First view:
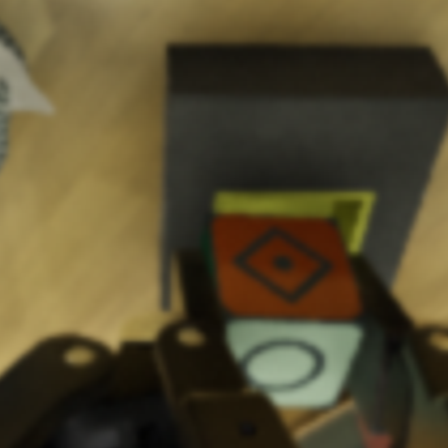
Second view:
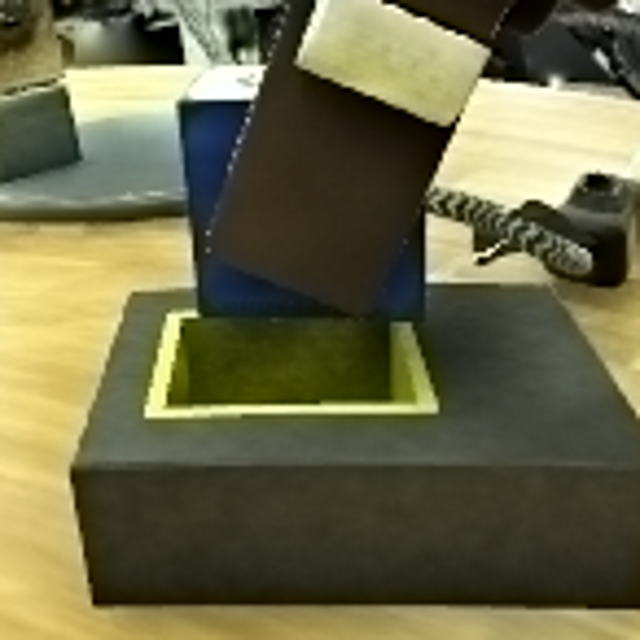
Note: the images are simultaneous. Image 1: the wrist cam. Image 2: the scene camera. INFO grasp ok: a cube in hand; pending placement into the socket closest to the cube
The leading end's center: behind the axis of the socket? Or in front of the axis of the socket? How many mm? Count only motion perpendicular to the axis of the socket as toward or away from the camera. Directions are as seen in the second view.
8 mm behind

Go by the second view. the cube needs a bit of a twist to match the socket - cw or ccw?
ccw

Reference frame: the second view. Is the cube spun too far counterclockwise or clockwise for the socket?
Clockwise

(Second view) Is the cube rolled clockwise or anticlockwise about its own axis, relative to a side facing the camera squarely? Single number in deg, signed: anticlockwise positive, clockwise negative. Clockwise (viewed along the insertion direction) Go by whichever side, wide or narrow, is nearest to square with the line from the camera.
-2

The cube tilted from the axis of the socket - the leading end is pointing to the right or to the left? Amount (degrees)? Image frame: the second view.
1 degree left

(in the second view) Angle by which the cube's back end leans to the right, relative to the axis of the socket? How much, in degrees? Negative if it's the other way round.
1
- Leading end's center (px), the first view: (260, 259)
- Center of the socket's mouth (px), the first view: (285, 246)
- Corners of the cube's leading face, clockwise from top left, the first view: (206, 211), (336, 217), (308, 302), (190, 298)
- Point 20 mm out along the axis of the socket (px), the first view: (298, 312)
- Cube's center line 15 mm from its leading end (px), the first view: (270, 310)
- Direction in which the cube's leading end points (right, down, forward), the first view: [-0.02, -0.62, 0.78]
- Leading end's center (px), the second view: (313, 281)
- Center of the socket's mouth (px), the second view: (288, 354)
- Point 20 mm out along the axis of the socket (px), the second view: (278, 216)
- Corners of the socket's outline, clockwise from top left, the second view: (181, 317), (391, 311), (419, 403), (163, 408)
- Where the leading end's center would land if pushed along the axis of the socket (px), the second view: (316, 332)
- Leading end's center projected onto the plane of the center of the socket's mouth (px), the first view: (255, 234)
